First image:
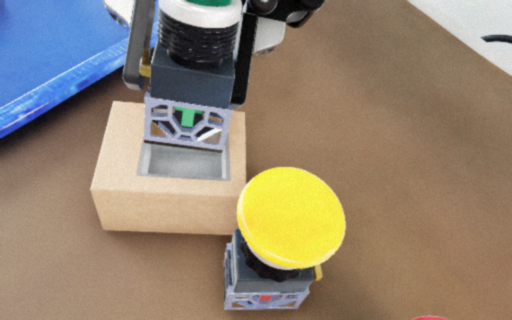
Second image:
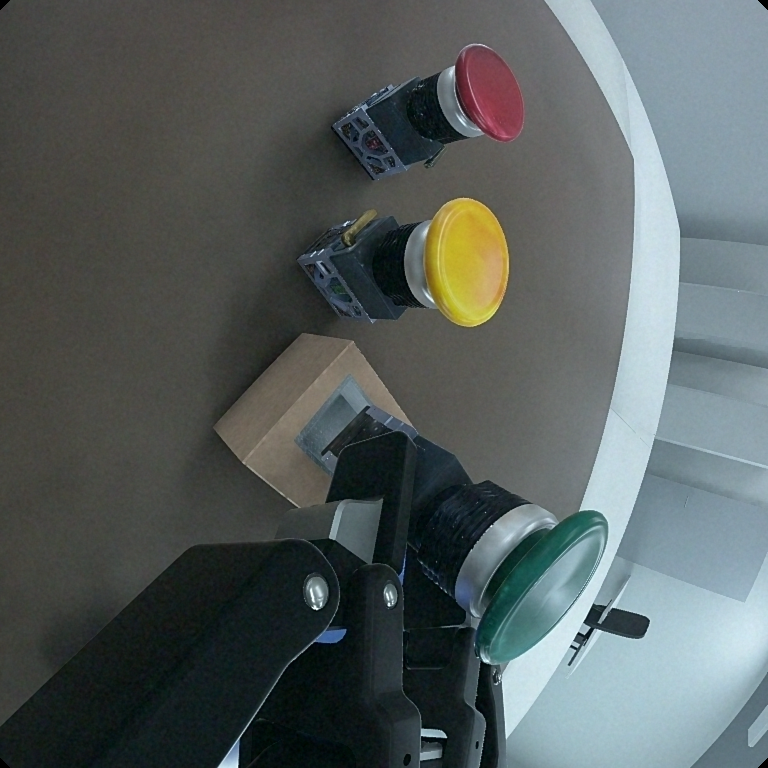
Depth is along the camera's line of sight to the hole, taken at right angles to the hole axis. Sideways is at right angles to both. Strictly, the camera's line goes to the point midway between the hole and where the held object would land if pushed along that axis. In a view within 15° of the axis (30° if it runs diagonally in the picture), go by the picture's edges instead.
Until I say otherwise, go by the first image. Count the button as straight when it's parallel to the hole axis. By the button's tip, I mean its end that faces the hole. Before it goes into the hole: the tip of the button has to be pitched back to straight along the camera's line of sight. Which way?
Away from the lens
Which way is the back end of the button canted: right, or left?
It's canted right.
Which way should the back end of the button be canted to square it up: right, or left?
It should be canted left.
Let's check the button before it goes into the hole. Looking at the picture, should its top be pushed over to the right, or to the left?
Left
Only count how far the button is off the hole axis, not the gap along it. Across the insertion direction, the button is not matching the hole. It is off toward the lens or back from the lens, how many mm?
Back from the lens, 2.4 mm.
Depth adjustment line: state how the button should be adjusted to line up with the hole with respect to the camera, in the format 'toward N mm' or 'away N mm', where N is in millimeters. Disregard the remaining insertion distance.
toward 2.4 mm
